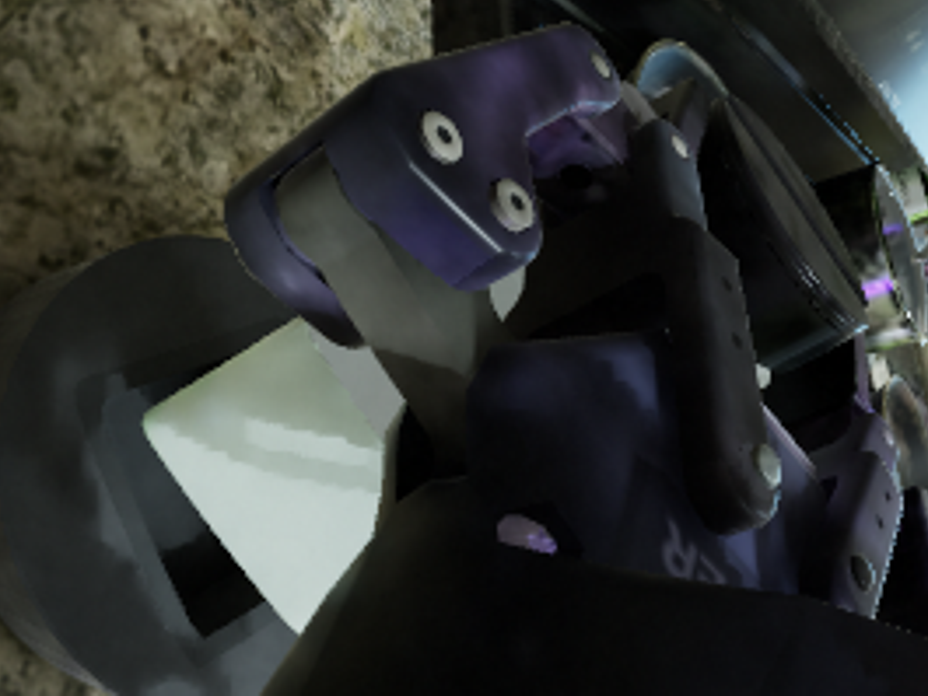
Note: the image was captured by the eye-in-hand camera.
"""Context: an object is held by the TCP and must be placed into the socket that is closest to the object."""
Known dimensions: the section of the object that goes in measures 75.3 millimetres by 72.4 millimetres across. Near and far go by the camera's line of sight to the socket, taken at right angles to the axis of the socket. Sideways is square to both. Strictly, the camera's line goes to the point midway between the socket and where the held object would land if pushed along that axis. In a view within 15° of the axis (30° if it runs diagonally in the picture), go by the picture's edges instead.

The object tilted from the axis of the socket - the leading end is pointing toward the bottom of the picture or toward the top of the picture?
down
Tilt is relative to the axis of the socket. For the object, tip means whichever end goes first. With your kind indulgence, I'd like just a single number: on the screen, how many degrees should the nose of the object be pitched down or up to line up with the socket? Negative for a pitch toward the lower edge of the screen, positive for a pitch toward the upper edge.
+15°
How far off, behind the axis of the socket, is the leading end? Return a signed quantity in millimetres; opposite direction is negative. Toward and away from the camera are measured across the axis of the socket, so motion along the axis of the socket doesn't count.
-4.4
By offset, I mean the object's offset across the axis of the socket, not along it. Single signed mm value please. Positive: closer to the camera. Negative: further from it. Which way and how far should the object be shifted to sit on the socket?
-4.4
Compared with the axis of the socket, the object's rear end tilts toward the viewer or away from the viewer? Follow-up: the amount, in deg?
0 degrees
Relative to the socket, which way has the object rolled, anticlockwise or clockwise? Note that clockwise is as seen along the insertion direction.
anticlockwise
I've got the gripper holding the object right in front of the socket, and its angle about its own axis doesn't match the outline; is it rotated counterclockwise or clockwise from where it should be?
It's rotated 8° counterclockwise from where it should be.
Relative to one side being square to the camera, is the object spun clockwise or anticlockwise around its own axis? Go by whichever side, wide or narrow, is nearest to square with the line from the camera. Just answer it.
anticlockwise
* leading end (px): (286, 475)
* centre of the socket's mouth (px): (237, 483)
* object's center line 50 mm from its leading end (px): (398, 424)
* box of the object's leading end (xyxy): [133, 329, 412, 642]
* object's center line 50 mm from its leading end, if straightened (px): (407, 470)
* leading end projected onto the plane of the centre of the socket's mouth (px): (226, 475)
